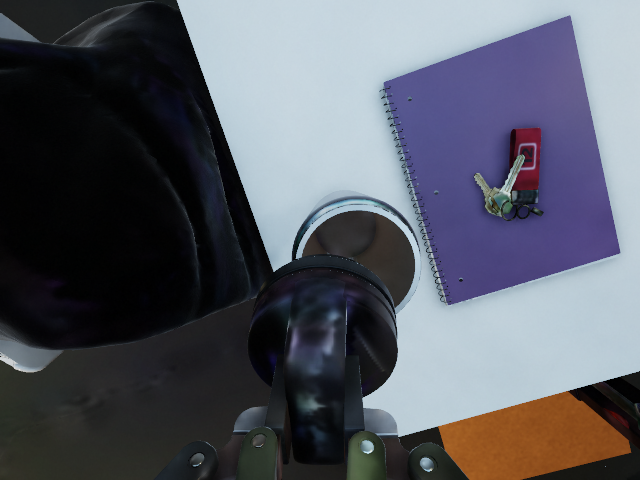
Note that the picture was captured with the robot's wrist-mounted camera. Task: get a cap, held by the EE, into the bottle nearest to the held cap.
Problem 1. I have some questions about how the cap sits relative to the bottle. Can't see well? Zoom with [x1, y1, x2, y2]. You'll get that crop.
[180, 140, 500, 460]
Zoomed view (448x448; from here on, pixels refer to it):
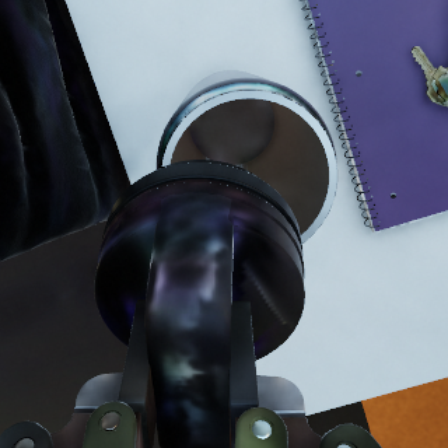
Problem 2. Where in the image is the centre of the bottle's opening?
[248, 178]
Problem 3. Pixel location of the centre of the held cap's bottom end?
[203, 231]
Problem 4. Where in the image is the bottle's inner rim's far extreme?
[255, 254]
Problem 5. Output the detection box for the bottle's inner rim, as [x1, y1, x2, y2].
[168, 98, 328, 254]
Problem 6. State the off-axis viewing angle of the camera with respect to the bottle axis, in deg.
14 degrees
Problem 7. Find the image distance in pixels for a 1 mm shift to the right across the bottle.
2.3
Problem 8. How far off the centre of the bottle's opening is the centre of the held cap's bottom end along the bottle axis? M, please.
Unclear from nearly end-on: about 0.003 to 0.026 m. A side view would help.
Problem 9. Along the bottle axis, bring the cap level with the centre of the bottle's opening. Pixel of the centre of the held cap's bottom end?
[203, 219]
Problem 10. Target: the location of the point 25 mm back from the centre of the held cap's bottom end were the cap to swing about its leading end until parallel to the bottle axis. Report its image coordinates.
[201, 255]
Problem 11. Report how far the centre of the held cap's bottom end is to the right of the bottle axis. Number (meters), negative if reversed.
-0.021
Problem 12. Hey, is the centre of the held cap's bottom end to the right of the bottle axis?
no
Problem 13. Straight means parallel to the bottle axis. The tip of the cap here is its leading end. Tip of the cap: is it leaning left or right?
Right.
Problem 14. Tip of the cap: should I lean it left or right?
Left.
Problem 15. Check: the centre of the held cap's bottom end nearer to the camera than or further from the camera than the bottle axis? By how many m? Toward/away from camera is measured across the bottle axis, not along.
further, 0.017 m
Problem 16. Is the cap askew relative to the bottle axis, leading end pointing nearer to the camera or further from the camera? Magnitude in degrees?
nearer, 19 degrees
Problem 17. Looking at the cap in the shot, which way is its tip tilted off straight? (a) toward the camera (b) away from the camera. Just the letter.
a
